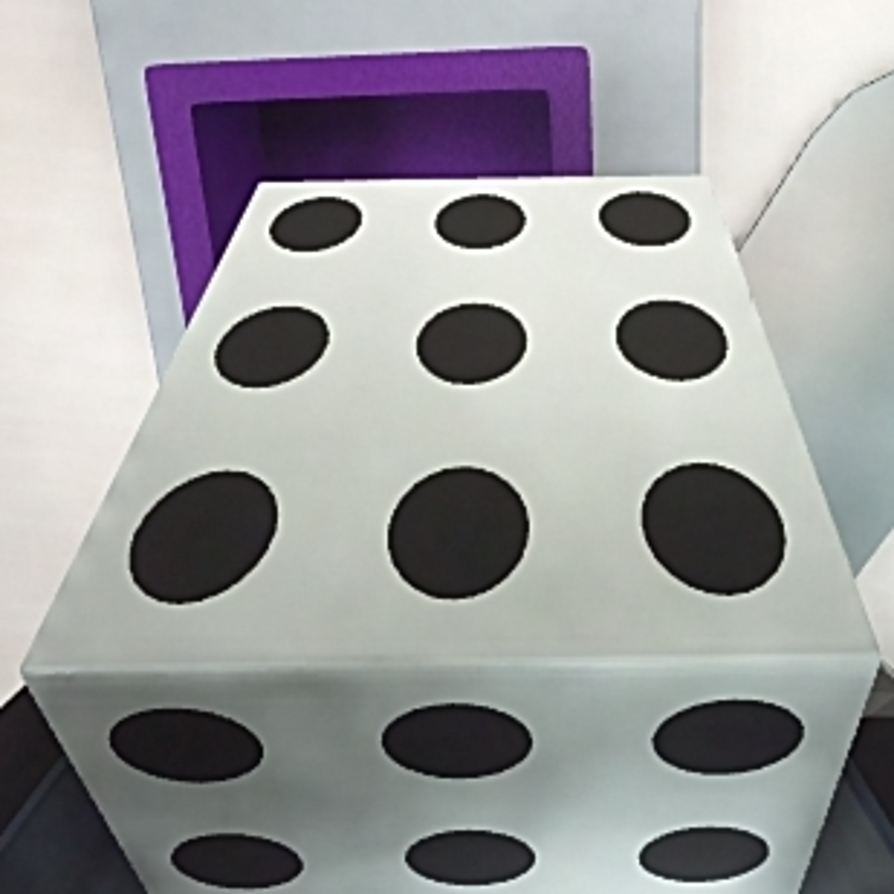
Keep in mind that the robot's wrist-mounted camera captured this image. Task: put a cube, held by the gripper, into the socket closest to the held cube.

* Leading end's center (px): [491, 341]
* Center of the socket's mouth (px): [384, 262]
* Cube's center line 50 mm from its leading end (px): [474, 758]
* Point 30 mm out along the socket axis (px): [344, 354]
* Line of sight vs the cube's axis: 45 degrees
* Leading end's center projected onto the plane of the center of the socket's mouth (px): [501, 255]
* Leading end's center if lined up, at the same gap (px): [347, 348]
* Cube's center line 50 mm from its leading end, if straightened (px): [455, 661]
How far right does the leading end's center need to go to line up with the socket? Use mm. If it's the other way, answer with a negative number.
-20
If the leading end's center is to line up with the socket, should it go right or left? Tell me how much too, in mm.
Left, 20 mm
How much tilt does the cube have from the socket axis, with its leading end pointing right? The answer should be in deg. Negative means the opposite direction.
-5
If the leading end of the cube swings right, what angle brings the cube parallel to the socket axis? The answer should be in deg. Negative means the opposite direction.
5
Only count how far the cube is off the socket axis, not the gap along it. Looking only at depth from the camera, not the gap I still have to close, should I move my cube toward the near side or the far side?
Toward the far side.
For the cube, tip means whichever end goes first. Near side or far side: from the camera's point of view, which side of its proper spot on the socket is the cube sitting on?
Near side
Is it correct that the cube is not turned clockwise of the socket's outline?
No
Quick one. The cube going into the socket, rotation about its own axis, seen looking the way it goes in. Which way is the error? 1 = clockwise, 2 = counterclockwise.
1
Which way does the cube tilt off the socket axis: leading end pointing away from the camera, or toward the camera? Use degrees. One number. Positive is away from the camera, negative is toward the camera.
-14
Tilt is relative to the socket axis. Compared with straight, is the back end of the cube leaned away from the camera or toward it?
Away from the camera
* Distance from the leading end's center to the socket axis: 21 mm
